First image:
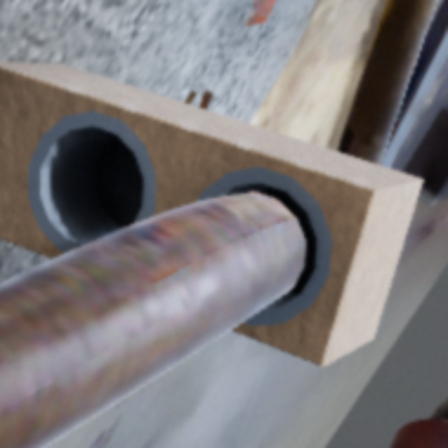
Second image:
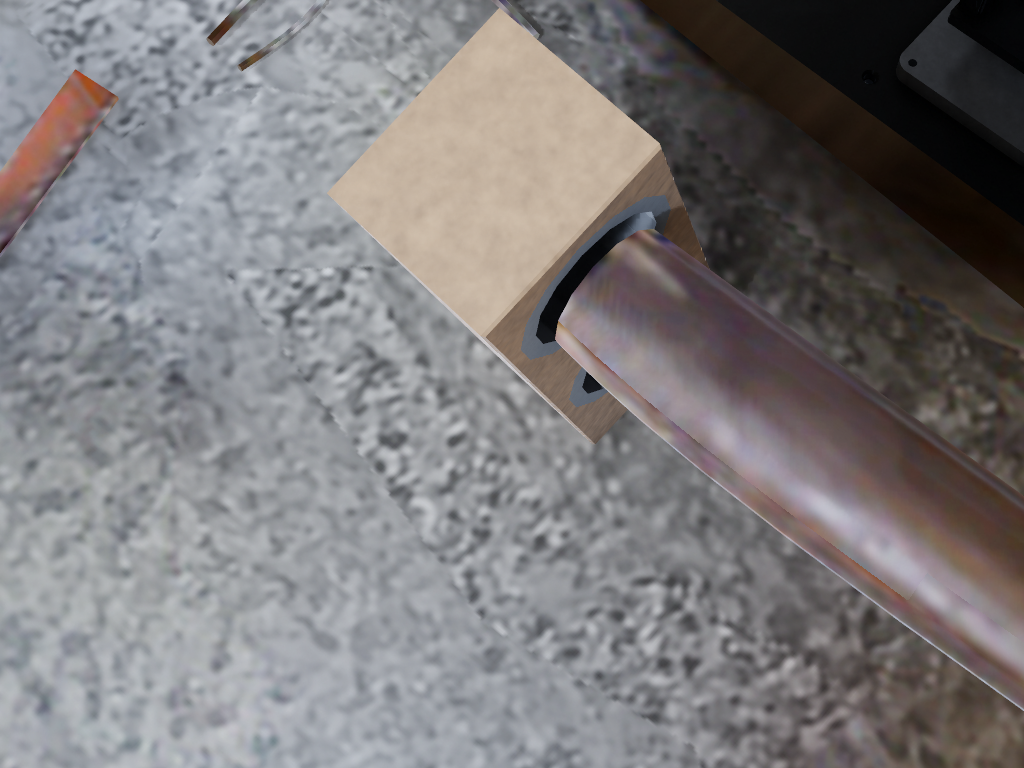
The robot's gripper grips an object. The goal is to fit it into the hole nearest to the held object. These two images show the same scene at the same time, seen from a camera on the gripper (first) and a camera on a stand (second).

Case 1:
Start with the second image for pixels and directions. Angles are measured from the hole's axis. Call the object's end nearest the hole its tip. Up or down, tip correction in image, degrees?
Up 3°
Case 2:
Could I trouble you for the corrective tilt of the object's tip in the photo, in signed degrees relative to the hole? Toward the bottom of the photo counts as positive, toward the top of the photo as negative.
-3°
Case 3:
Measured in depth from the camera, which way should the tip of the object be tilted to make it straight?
Toward the camera
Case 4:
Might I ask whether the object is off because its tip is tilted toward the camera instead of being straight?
No
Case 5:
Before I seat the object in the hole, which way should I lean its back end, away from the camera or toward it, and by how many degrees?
Away from the camera, by 2 degrees.
